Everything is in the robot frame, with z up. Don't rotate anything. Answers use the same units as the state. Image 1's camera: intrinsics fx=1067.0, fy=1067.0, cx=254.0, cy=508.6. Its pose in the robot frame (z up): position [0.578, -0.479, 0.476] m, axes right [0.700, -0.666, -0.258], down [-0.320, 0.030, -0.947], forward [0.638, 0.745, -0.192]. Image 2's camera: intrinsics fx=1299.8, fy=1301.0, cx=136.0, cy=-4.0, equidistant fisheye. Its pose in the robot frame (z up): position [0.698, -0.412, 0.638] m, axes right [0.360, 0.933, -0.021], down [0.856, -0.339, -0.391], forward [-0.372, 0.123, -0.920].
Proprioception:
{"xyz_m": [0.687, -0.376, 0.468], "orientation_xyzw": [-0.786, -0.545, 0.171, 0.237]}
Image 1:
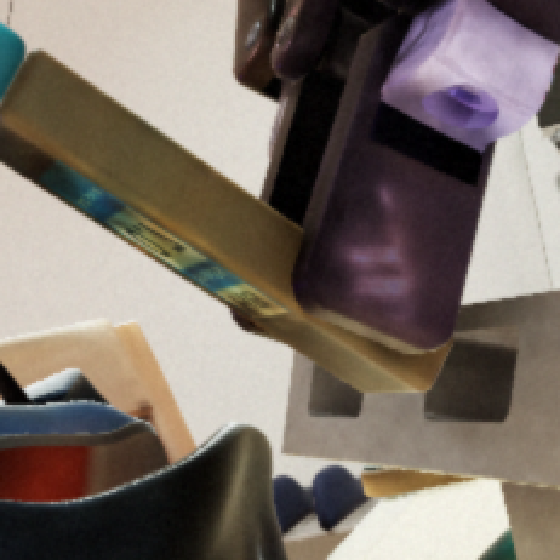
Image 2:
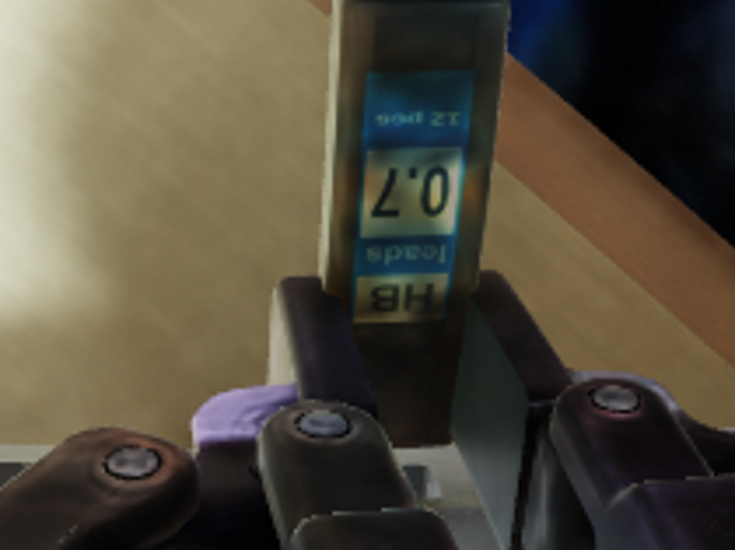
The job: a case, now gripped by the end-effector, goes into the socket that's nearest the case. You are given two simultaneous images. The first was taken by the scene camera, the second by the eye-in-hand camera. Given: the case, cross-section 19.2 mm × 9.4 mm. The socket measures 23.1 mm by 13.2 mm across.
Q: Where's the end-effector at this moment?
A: [0.687, -0.376, 0.468]
